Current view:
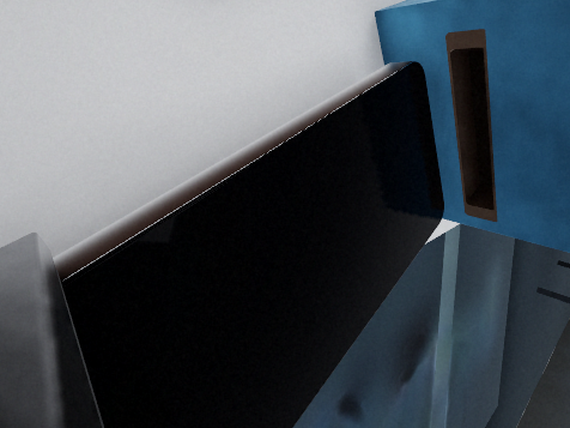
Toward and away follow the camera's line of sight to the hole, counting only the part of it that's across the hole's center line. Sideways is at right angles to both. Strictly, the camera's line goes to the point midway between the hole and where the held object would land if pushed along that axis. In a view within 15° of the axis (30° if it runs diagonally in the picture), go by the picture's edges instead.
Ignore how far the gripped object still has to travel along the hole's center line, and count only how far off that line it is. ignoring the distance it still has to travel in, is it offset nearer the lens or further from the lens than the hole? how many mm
further from the lens, 7.7 mm

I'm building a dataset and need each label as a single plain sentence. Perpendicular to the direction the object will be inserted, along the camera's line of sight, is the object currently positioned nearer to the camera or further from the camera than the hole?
It is positioned further from the camera.

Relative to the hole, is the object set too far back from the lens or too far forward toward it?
Too far back from the lens, 7.7 mm.

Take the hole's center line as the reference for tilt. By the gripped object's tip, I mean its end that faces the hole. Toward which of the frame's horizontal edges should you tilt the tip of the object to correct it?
Toward the bottom edge

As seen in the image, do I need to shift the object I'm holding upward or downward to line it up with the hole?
downward

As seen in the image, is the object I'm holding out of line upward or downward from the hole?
upward
